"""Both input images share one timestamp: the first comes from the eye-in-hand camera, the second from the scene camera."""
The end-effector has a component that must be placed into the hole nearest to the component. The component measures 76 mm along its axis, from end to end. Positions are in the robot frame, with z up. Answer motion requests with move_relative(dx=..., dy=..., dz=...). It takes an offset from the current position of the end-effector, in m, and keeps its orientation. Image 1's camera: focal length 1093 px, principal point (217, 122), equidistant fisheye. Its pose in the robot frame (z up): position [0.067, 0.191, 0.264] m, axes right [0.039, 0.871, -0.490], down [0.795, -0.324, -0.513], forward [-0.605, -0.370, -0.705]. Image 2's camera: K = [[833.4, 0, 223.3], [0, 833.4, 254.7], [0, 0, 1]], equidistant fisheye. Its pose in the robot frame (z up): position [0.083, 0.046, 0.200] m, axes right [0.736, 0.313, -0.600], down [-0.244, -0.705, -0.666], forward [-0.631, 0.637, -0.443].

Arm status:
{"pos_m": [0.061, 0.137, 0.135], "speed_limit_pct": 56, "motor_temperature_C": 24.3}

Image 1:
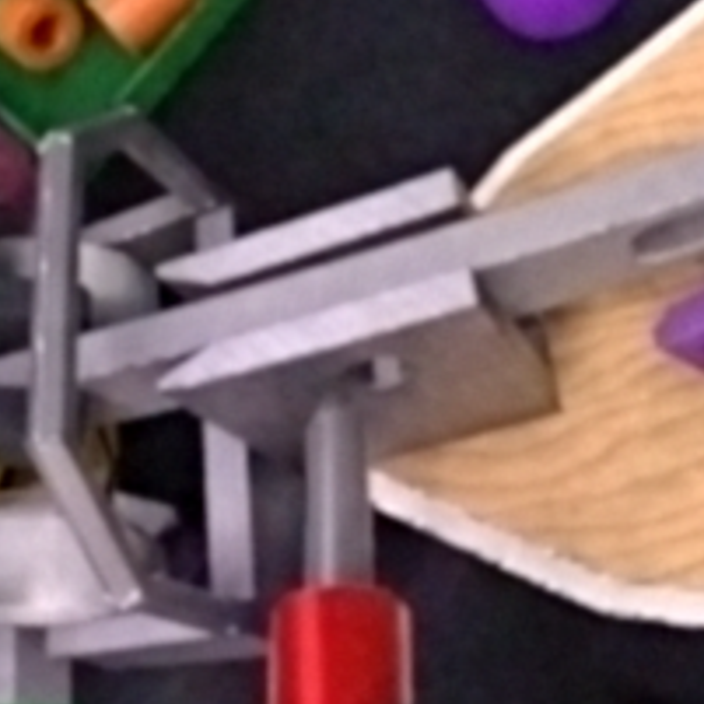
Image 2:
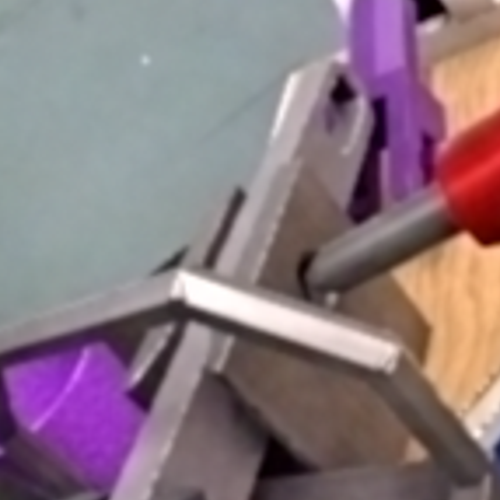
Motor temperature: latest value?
24.3 C
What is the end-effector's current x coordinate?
0.061
